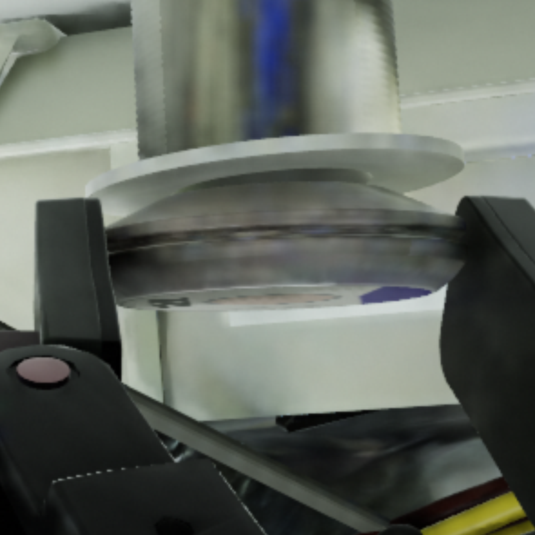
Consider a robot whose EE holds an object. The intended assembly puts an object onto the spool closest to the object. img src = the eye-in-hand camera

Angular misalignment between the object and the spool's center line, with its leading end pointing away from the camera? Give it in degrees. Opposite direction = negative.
-0.6

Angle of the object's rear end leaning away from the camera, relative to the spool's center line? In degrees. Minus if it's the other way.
0.6

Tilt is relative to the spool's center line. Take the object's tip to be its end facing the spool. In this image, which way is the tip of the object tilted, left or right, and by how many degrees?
Right, 1.8 degrees

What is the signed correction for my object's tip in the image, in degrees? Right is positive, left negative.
-1.8°

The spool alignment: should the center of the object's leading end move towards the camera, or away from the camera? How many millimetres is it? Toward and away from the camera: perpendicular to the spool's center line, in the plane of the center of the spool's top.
3.0 mm away

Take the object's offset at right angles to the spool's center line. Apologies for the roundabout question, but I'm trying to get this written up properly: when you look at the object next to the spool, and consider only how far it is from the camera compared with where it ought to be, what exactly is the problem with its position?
It's too close to the camera

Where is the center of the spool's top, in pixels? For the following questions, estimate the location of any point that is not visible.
(269, 189)

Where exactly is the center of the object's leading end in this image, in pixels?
(271, 200)

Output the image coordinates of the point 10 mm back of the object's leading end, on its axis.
(275, 288)

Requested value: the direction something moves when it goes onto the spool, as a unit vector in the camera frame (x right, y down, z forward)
[-0.06, -0.99, 0.10]

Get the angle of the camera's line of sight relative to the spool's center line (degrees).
81.0

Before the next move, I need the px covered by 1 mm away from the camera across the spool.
1.4

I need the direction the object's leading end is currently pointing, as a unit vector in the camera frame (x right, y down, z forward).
[-0.03, -1.00, 0.09]

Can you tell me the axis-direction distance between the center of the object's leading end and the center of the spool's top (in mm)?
1.7

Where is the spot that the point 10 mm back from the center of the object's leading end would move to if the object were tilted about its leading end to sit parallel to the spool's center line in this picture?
(277, 287)

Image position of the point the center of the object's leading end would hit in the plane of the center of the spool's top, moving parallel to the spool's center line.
(270, 184)

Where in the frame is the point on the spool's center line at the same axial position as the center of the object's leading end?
(270, 204)

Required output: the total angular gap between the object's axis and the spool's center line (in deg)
1.9
